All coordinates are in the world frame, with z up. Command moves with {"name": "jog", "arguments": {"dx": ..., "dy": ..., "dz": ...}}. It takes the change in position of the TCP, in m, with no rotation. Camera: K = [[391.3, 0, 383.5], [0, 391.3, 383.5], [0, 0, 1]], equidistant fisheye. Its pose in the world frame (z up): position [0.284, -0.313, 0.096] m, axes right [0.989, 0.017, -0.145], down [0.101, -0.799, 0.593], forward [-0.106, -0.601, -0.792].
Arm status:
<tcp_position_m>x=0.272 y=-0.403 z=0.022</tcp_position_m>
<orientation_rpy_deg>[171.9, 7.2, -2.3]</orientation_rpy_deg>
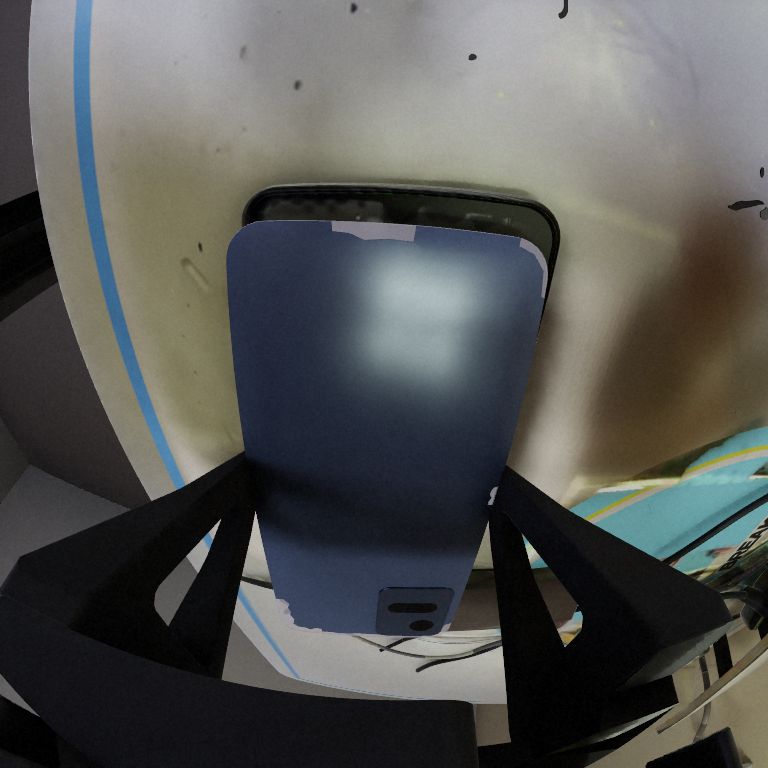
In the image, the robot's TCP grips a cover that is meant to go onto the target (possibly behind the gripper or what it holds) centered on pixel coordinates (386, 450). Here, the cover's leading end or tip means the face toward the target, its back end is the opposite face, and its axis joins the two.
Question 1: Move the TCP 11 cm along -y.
{"name": "jog", "arguments": {"dx": 0.000, "dy": -0.110, "dz": 0.000}}
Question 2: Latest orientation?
[171.9, 7.2, -2.3]
